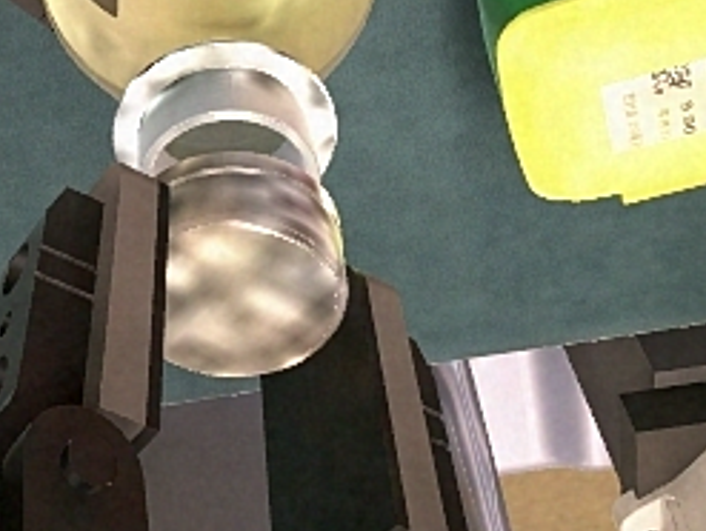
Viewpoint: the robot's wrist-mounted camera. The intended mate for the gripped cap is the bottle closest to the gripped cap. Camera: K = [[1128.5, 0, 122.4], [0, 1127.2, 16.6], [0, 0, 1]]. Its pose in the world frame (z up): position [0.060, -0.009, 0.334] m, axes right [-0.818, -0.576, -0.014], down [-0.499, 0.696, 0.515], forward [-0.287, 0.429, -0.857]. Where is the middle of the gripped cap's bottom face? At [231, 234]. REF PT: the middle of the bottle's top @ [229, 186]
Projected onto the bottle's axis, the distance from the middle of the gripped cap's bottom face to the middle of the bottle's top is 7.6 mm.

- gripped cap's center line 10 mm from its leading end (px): [234, 290]
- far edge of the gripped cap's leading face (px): [238, 311]
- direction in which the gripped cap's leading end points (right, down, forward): [0.04, -0.52, 0.85]
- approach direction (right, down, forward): [0.01, -0.52, 0.86]
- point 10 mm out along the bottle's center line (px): [234, 237]
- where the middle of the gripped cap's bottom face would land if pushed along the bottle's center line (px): [227, 196]
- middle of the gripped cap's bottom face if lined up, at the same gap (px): [232, 224]
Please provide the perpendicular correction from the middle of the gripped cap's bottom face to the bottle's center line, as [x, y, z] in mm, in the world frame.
[0.9, -1.5, 0.0]
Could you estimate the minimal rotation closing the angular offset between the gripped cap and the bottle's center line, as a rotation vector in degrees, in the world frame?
[1, -1, 0]
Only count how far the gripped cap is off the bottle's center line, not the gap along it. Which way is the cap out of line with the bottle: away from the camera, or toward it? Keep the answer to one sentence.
It is out of line away from the camera.
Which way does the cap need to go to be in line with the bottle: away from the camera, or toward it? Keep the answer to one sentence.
It needs to go toward the camera.
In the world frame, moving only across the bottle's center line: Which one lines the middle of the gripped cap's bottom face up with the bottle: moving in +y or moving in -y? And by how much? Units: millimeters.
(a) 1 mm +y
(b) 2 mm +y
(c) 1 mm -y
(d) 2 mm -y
d
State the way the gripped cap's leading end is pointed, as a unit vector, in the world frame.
[-0.01, -0.02, -1.00]
